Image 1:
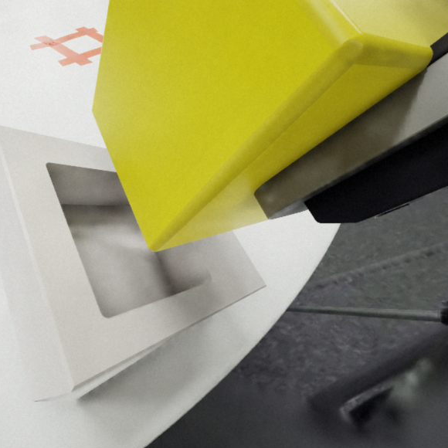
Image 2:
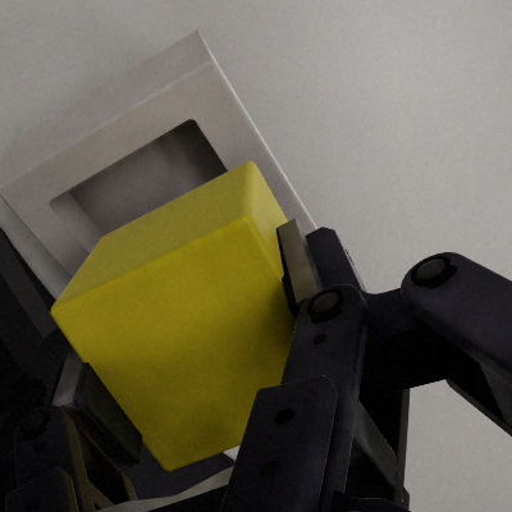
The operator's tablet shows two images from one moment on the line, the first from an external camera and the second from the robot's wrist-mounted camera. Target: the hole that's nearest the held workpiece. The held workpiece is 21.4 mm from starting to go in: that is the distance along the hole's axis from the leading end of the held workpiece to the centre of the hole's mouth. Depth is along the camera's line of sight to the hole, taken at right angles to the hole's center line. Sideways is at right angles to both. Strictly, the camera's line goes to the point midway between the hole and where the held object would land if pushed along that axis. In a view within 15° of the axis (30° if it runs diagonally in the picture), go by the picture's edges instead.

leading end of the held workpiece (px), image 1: (187, 166)
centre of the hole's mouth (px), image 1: (138, 227)
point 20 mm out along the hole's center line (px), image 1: (177, 189)
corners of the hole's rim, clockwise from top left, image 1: (44, 161), (156, 177), (213, 280), (103, 320)
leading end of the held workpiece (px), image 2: (218, 273)
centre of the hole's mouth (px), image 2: (163, 222)
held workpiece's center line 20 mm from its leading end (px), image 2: (213, 303)
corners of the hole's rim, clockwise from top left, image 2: (46, 202), (192, 117), (272, 237), (139, 310)
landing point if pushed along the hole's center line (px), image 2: (206, 231)
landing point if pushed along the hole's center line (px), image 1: (148, 206)
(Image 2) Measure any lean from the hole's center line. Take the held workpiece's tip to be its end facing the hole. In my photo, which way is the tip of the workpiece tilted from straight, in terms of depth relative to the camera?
Away from the camera
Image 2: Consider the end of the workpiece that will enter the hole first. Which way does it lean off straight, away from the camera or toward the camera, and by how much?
Away from the camera, 17.9°
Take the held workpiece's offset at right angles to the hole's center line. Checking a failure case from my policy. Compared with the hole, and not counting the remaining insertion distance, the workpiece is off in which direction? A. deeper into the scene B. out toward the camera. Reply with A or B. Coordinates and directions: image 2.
A
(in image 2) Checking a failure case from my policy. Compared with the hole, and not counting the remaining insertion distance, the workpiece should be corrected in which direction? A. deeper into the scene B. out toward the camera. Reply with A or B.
B
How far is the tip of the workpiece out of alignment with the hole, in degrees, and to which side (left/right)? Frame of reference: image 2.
10.3 degrees, right
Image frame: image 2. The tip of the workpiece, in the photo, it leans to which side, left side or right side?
right
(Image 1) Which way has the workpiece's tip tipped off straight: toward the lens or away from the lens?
Away from the lens, by 19.5°.
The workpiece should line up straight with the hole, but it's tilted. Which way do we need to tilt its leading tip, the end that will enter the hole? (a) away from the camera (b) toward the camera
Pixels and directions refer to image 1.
b
